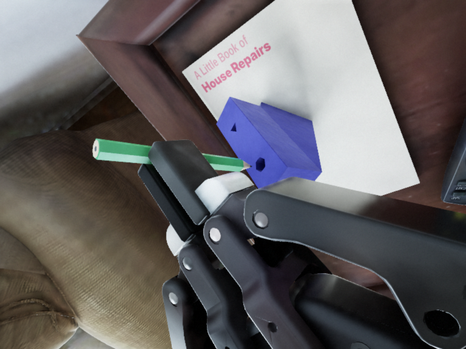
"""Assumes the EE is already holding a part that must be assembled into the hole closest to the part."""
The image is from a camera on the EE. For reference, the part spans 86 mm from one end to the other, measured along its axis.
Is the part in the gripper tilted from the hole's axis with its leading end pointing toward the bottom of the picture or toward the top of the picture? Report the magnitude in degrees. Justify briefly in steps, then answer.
Leading end at (251, 166)
50 mm back along its center line: (181, 158)
If it were straight, that would be at (172, 156)
The difference has a component of 0.9 px toward the bottom of the picture
At about 2.13 px/mm, that's 0.9 / 2.13 = 0.4 mm
Its back end leans asin(0.4 / 50) = 0° that way
=> 0°
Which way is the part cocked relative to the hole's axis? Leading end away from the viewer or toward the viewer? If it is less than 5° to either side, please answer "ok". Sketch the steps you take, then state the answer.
If it were straight, the part would be seen about 50° from end-on
It's seen about 40° from end-on
Its back end leans 50 - 40 = 10° toward the viewer, so its leading end points away from the viewer
=> Away
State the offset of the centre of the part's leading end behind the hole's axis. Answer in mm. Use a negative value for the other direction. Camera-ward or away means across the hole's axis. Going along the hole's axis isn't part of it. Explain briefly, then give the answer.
Leading end at (251, 166), hole at (260, 164)
Gap along the axis ≈ 1.4 mm
Pushed straight in, it lands at (253, 166)
Its miss has a component of 6.3 px away from the viewer
Scale that way ≈ 1.11 px/mm
Offset = 6.3 / 1.11 = 5.7 mm
=> 5.7
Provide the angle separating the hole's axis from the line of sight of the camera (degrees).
49°
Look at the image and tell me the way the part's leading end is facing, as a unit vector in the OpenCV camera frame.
[0.70, 0.05, 0.71]
